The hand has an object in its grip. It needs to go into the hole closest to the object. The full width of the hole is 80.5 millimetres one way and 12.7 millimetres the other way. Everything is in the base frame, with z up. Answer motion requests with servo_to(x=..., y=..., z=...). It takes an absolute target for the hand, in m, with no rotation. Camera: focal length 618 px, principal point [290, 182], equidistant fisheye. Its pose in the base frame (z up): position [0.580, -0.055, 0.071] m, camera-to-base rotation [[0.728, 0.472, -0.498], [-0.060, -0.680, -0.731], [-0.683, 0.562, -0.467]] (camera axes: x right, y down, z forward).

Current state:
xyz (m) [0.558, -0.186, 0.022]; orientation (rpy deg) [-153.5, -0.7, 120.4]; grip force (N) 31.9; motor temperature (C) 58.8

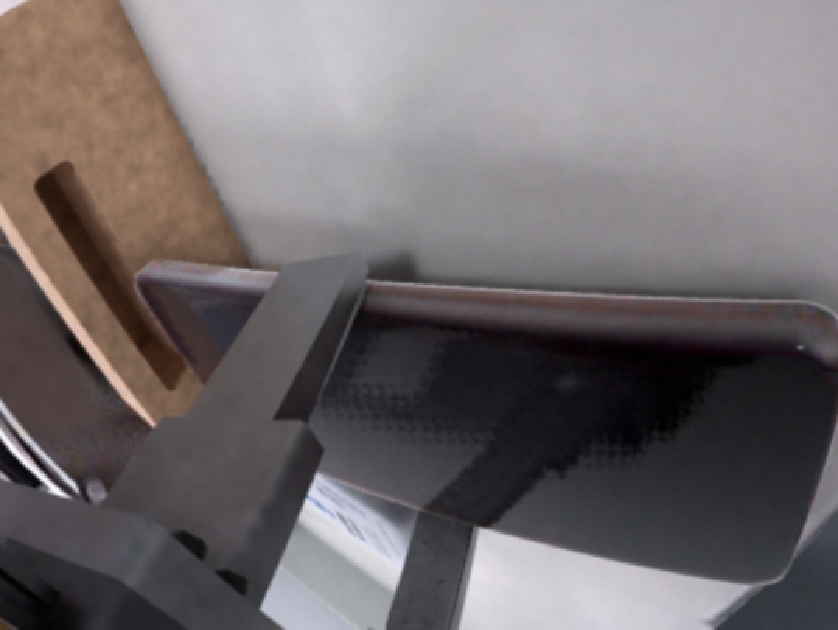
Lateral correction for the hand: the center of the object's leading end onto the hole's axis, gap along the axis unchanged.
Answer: servo_to(x=0.543, y=-0.156, z=0.028)
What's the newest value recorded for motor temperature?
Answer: 58.8 C
